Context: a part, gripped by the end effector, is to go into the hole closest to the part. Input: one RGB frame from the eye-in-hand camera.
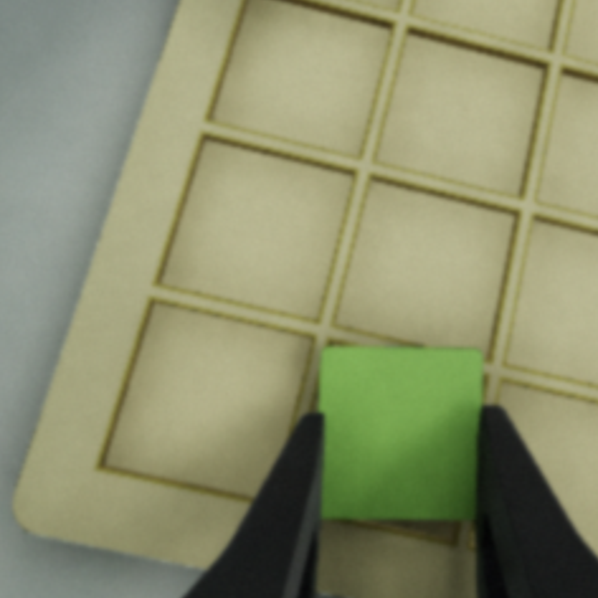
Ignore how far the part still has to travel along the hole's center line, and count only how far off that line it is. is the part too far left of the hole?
no

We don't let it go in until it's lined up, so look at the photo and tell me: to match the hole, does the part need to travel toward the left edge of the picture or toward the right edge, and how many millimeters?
Toward the left edge, 1.0 mm

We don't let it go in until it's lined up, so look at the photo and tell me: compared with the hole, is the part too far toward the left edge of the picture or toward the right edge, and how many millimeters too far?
Toward the right edge, 1.0 mm

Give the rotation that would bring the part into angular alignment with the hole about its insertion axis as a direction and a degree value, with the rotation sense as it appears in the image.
clockwise 12 deg

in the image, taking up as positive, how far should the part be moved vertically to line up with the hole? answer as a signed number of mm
-1.9 mm
